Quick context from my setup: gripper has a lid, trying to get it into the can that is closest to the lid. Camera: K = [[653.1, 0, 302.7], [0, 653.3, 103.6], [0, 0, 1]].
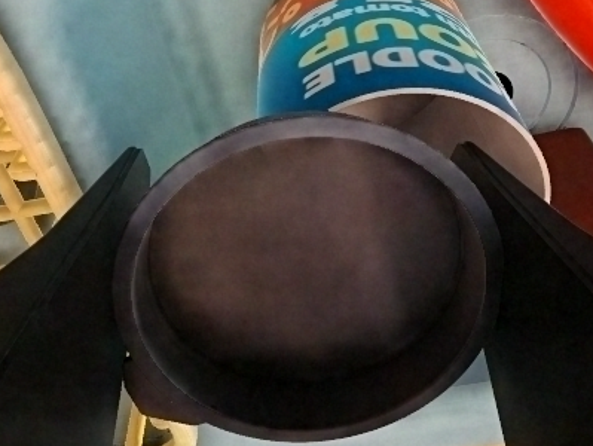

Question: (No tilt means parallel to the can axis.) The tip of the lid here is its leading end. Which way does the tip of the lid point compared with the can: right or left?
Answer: Left
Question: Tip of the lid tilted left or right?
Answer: Left
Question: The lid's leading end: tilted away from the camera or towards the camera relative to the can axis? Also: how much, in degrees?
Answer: away, 9 degrees
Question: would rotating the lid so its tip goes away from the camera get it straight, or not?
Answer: no
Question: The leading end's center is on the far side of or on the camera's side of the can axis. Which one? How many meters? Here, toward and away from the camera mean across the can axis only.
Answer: camera's side, 0.007 m
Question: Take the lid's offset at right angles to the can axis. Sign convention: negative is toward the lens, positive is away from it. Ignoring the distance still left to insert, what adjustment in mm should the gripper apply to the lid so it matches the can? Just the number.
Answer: 7
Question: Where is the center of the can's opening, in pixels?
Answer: [401, 216]
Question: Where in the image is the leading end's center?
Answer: [307, 257]
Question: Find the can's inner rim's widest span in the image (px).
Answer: 289 px
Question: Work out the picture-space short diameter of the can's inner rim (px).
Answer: 219 px
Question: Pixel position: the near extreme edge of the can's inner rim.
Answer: [388, 93]
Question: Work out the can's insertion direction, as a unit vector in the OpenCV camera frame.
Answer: [-0.03, -0.52, 0.86]
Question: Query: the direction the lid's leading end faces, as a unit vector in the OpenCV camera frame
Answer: [-0.05, -0.38, 0.92]
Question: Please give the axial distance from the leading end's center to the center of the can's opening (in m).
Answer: 0.015 m
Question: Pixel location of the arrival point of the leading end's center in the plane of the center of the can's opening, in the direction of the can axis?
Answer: [304, 204]
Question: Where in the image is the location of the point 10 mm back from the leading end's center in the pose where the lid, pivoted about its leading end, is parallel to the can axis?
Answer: [309, 298]
